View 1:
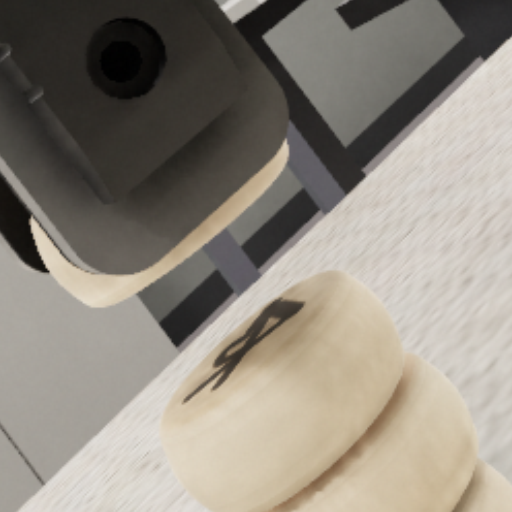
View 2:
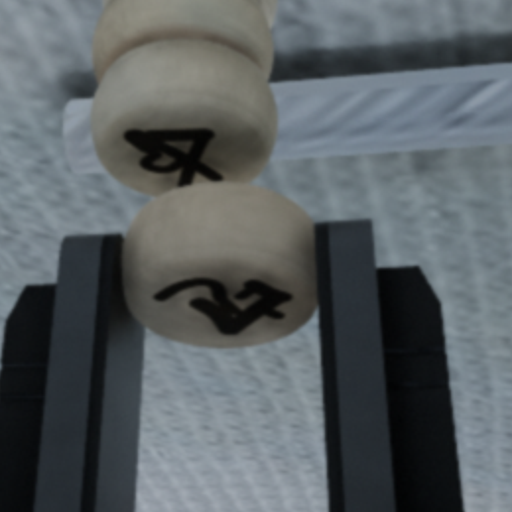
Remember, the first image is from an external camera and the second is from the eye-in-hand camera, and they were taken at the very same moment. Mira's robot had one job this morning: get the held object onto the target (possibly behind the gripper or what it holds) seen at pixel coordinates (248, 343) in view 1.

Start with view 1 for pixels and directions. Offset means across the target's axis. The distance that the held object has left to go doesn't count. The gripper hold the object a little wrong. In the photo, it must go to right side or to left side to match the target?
Left side
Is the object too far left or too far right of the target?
right
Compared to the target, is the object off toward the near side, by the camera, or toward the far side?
Toward the near side, 5.5 mm.
